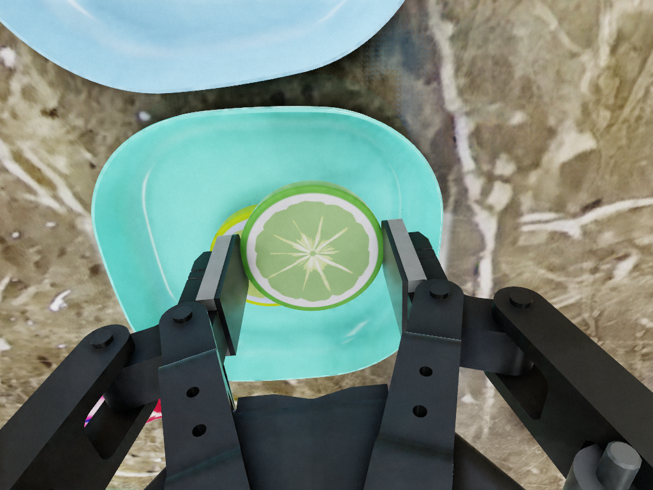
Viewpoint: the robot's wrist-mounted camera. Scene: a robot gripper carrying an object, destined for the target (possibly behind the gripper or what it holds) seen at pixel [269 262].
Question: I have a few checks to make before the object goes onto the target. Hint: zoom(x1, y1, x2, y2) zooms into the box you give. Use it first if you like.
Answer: zoom(140, 50, 470, 380)
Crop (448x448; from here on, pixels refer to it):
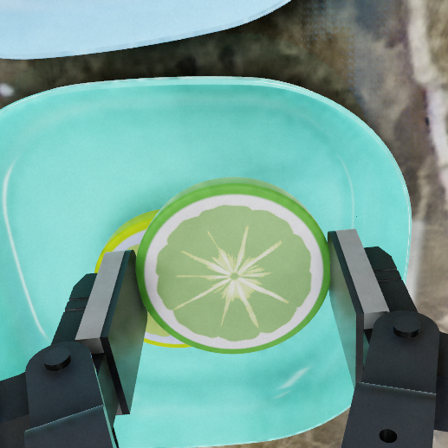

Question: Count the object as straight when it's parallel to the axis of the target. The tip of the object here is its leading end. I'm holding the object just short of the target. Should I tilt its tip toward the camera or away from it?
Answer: Toward the camera.

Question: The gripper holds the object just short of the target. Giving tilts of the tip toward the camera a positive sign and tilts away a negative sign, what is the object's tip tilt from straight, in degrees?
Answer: -5°

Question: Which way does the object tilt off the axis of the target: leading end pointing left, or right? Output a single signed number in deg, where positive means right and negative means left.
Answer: 1

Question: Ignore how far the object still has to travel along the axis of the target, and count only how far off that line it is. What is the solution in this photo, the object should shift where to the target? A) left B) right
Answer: A

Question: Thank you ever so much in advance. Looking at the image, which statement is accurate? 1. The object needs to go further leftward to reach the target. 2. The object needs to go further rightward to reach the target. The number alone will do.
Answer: 1

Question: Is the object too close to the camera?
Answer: Yes.
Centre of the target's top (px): [176, 289]
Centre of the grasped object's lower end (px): [233, 261]
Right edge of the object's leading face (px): [323, 263]
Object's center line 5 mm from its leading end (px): [234, 270]
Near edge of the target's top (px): [175, 217]
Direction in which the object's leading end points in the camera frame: [-0.05, -0.49, 0.87]
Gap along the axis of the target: 21 mm
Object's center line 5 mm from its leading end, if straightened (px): [234, 271]
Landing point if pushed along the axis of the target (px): [231, 222]
